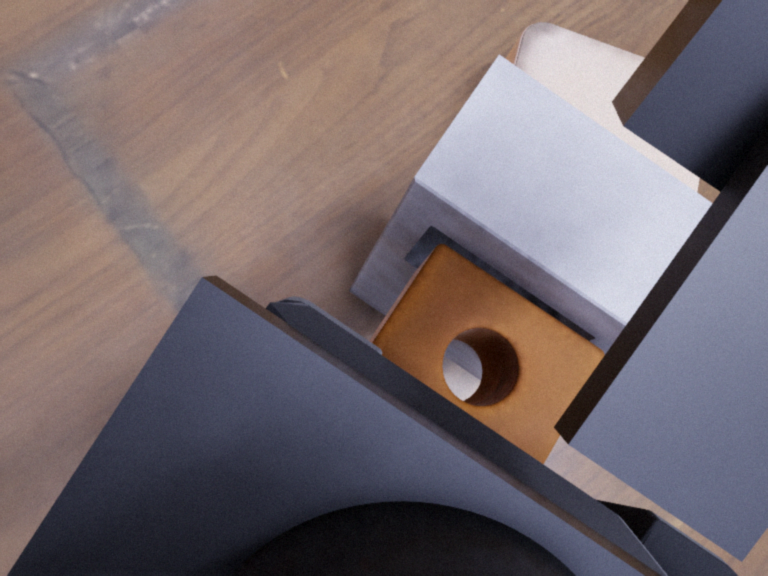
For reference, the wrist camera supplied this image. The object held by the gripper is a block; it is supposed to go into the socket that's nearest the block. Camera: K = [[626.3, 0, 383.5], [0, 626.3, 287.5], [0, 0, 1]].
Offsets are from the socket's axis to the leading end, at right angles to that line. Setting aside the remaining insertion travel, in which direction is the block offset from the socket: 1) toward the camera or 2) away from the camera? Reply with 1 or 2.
1
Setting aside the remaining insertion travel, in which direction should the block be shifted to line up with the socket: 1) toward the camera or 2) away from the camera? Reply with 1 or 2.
2
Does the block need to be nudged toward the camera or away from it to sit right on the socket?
Away from it
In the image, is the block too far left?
No
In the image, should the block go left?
Yes
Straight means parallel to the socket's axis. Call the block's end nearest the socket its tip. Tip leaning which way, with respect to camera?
Toward the camera.
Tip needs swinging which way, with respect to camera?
Away from the camera.
